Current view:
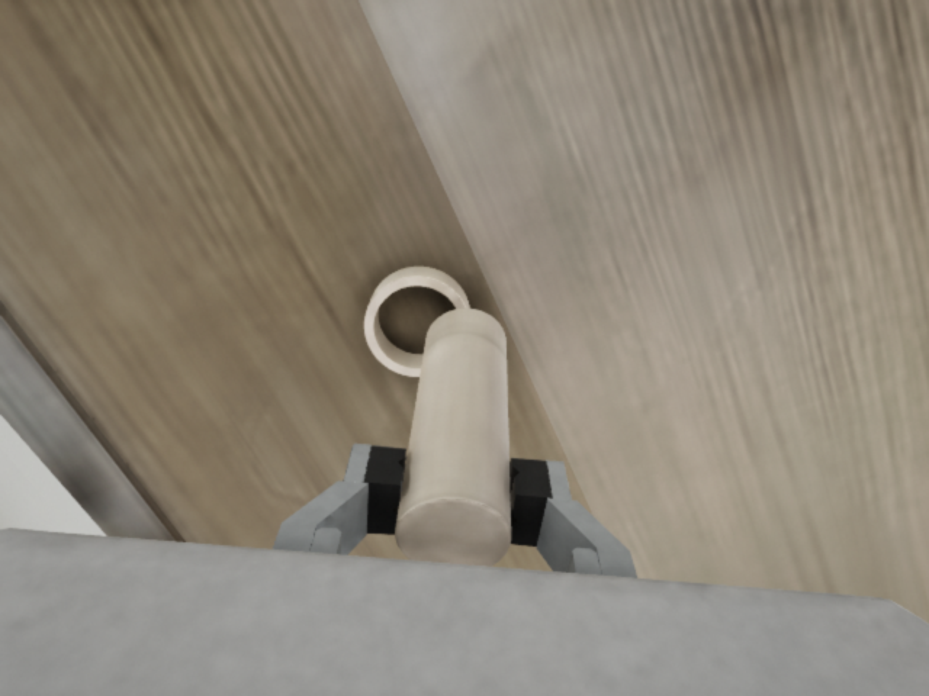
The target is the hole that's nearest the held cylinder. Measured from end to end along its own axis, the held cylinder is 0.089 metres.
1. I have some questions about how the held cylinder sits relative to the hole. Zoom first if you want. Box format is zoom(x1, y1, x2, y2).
zoom(240, 210, 670, 640)
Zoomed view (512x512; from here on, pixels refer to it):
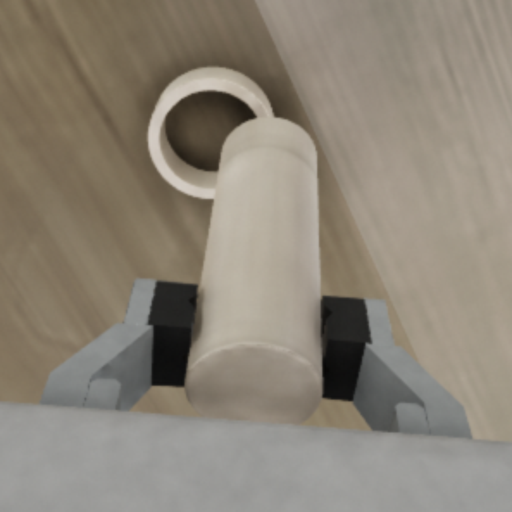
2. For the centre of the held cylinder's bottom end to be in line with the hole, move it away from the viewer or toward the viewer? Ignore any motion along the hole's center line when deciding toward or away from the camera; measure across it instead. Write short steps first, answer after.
Leading end at [268, 157], hole at [211, 140]
Gap along the axis ≈ 7.0 mm
Pushed straight in, it lands at [268, 148]
Its miss has a component of 2.6 px away from the viewer
Scale that way ≈ 2.96 px/mm
Offset = 2.6 / 2.96 = 0.9 mm
=> toward
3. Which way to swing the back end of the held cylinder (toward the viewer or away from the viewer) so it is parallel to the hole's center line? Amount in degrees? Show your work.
If it were straight, the held cylinder would be seen about 22° from end-on
It's seen about 34° from end-on
Its back end leans 34 - 22 = 12° away from the viewer, so its leading end points toward the viewer
=> 12° toward
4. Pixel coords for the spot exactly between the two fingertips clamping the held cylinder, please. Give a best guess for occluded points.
[257, 306]
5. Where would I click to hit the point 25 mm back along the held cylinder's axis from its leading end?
[266, 206]
